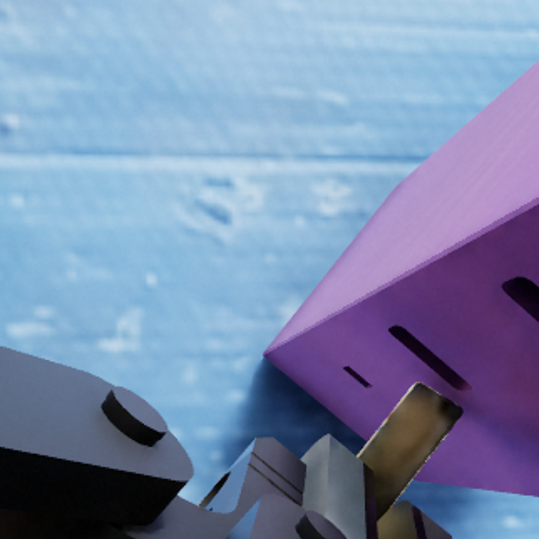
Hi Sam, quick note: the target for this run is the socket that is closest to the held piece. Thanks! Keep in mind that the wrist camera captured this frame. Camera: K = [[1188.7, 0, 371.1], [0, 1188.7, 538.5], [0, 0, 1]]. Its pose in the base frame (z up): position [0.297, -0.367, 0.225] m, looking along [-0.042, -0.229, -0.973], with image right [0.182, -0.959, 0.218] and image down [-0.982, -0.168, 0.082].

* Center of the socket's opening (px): [429, 358]
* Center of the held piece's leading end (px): [442, 393]
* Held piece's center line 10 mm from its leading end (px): [393, 456]
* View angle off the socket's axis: 77°
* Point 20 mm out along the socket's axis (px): [323, 494]
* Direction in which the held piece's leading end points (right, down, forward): [0.61, -0.79, 0.08]
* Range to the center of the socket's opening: 14.0 cm

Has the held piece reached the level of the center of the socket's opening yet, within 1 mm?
Yes
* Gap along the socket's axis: 0 mm
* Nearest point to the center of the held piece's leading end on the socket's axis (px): [427, 362]
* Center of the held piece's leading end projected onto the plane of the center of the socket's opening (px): [445, 390]
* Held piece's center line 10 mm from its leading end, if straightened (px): [393, 456]

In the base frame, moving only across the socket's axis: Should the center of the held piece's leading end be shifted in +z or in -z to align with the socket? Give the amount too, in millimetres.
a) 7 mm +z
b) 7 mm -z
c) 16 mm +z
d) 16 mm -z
a

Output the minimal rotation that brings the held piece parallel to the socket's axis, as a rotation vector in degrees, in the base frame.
[0, 0, 0]

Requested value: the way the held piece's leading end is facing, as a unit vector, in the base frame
[0.88, -0.47, -0.01]

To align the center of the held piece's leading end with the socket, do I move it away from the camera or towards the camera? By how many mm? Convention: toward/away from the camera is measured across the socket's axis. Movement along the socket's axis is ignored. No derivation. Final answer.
Towards, 8 mm

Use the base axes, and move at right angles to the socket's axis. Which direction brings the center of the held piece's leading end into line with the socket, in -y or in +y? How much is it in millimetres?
+y, 5 mm

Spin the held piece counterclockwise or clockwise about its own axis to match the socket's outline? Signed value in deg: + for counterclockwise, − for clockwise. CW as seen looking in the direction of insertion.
-5
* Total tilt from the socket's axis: 1°
